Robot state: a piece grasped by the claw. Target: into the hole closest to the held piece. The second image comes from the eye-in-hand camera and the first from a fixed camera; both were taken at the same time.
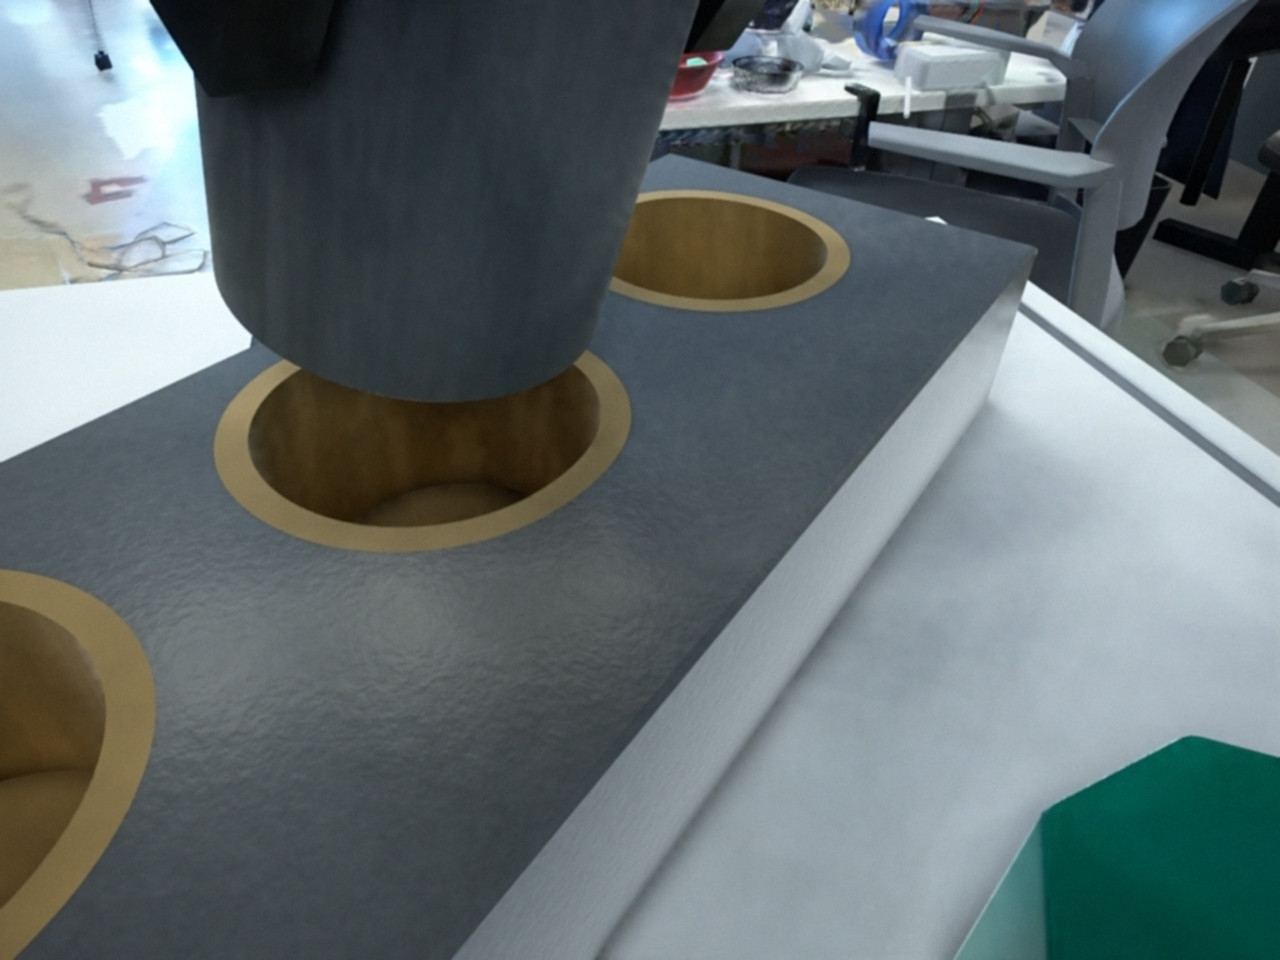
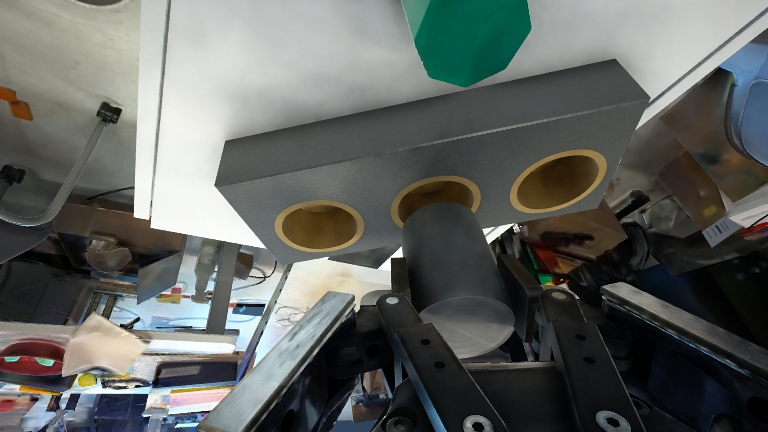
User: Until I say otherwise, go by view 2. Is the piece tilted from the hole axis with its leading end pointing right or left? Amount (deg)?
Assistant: 0°
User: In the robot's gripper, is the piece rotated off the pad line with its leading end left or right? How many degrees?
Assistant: left, 1°
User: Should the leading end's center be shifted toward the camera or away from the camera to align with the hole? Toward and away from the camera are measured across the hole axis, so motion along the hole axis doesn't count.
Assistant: away
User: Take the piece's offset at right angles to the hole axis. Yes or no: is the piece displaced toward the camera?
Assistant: Yes
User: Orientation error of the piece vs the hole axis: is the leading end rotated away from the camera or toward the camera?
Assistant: away
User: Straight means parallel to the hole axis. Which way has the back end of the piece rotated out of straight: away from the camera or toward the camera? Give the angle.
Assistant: Toward the camera, 16°
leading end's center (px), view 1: (418, 280)
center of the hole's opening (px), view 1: (428, 411)
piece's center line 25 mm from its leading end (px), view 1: (441, 65)
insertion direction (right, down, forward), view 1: [-0.03, 0.78, 0.62]
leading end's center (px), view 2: (440, 233)
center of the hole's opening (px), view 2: (435, 207)
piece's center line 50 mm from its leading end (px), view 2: (456, 307)
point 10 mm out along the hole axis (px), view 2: (438, 221)
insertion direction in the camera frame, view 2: [-0.10, -0.79, 0.60]
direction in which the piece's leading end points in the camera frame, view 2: [-0.02, -0.61, 0.80]
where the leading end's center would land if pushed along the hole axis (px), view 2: (434, 206)
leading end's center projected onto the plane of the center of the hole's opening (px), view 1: (436, 410)
